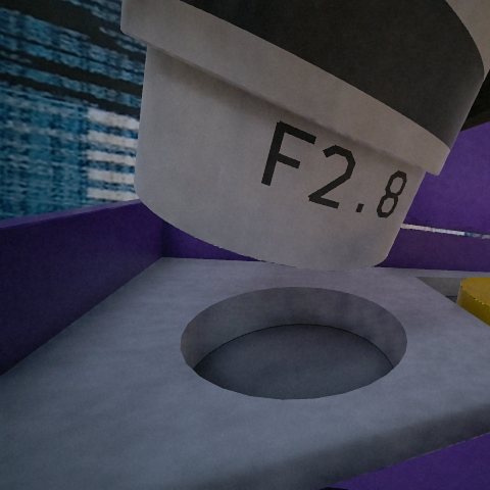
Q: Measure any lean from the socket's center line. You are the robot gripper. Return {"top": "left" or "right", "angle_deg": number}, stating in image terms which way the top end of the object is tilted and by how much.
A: {"top": "right", "angle_deg": 10.4}

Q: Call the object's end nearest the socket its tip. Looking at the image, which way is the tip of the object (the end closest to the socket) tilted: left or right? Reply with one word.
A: left

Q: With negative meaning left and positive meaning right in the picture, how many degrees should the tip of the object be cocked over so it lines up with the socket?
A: 10.4°

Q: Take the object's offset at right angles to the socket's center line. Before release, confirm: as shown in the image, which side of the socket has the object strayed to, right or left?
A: Left

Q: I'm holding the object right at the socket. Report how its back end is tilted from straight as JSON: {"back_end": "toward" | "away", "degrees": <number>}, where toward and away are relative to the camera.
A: {"back_end": "toward", "degrees": 13.2}

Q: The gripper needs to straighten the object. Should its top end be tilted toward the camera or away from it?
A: away

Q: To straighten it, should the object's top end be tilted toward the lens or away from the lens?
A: Away from the lens, 13.2 degrees.

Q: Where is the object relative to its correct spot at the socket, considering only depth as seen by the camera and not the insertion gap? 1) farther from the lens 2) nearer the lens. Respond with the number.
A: 2

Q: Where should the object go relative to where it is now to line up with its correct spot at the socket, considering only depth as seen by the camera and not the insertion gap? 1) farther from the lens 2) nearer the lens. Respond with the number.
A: 1

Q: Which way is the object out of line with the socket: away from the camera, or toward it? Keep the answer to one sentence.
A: It is out of line toward the camera.
